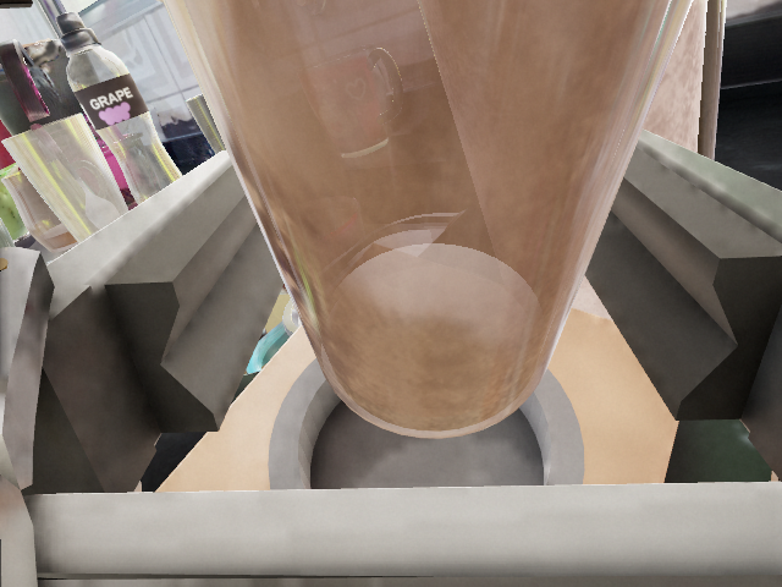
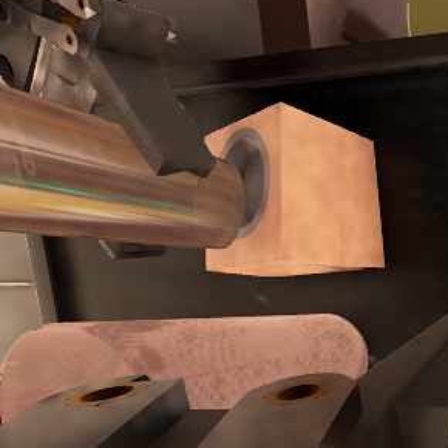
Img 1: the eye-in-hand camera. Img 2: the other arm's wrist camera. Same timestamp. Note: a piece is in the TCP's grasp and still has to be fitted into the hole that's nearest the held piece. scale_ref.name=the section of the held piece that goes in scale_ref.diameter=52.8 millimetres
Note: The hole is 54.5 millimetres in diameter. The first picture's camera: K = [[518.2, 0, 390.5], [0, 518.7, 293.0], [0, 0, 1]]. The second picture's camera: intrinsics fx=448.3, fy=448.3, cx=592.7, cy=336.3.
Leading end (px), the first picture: (431, 337)
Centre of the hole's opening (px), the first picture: (421, 433)
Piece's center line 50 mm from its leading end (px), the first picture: (427, 142)
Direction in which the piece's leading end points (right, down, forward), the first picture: [0.07, 0.67, 0.74]
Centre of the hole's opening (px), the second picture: (240, 183)
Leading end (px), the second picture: (225, 206)
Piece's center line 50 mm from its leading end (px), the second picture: (102, 180)
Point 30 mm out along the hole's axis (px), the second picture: (177, 167)
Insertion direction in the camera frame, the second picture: [0.47, -0.01, 0.88]
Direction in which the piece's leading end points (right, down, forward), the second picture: [0.50, 0.00, 0.87]
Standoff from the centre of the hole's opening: 10 mm
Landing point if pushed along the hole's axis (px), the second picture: (246, 210)
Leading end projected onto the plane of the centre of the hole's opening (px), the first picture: (433, 364)
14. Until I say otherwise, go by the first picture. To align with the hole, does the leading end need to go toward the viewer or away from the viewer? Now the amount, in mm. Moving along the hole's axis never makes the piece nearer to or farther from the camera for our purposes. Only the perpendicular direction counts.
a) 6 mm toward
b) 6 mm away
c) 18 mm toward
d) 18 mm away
c
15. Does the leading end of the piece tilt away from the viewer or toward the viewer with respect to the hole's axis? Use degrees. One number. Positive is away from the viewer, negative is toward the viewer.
1
